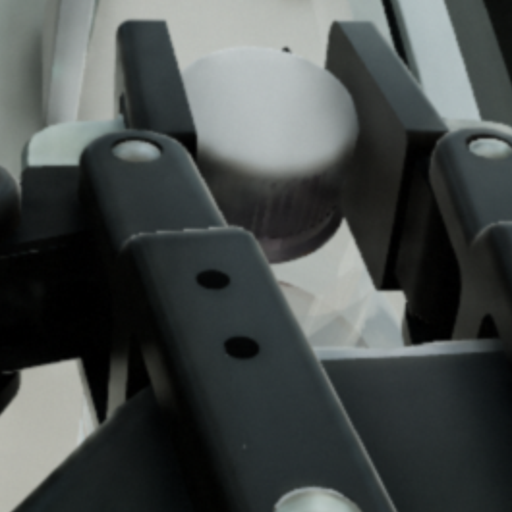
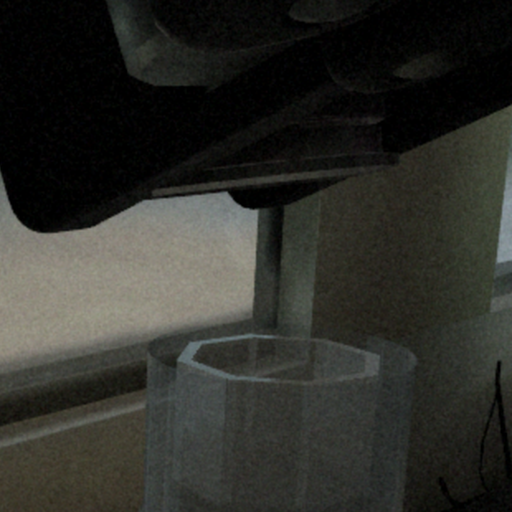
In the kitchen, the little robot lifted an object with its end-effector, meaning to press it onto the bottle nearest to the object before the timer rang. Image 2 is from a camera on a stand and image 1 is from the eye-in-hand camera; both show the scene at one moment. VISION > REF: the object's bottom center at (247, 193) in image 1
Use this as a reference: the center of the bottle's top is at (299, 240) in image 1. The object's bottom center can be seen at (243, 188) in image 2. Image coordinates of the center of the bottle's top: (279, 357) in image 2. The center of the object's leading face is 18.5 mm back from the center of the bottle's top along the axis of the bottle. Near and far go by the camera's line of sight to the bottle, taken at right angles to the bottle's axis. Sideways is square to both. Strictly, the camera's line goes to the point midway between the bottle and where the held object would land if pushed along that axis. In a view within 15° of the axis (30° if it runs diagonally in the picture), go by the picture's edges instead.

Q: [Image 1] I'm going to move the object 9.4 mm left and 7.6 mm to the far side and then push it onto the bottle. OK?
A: Not yet. That move goes the wrong way. Tilt the object's back end 3 degrees right and 10 degrees to the near side, pivoting on its bottom. Shift the object 9.4 mm right and 7.6 mm to the far side. Then push it straight on.
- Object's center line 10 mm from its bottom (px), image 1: (257, 140)
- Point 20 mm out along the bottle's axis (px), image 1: (326, 164)
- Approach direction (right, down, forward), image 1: [-0.04, 0.68, 0.73]
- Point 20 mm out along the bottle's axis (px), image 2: (291, 161)
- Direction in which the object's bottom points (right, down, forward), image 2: [0.11, 0.98, 0.15]
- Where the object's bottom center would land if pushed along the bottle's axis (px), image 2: (233, 383)
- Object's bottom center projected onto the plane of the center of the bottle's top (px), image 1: (228, 261)
